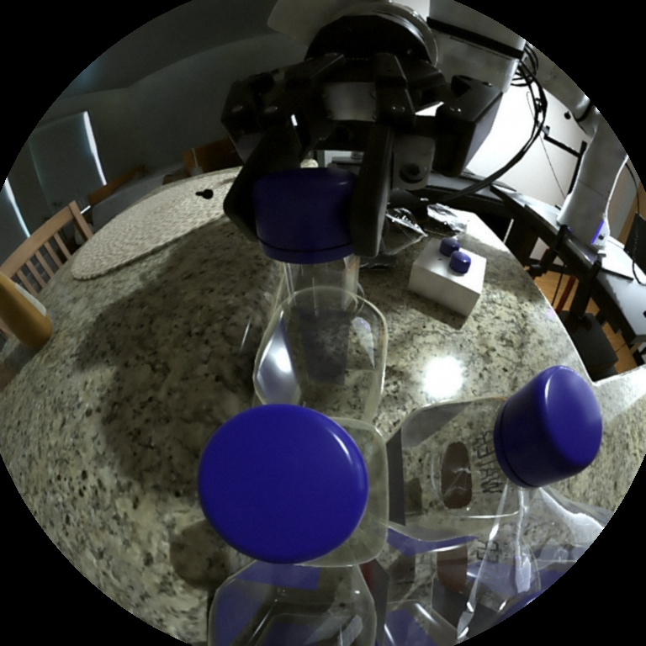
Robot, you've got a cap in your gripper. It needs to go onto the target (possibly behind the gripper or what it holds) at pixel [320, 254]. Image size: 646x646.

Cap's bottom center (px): (310, 238)
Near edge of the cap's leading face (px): (311, 264)
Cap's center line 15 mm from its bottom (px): (308, 190)
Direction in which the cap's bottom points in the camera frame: [0.02, 0.70, 0.71]
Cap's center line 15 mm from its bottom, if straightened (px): (307, 191)

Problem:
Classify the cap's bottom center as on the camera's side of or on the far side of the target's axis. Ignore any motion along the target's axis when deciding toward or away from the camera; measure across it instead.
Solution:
Camera's side

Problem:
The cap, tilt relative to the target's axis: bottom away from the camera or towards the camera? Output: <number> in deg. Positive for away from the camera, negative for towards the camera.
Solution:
-3.1

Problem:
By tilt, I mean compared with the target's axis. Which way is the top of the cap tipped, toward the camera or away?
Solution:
away

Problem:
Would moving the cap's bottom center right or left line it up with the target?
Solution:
Right
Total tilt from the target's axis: 3.3°
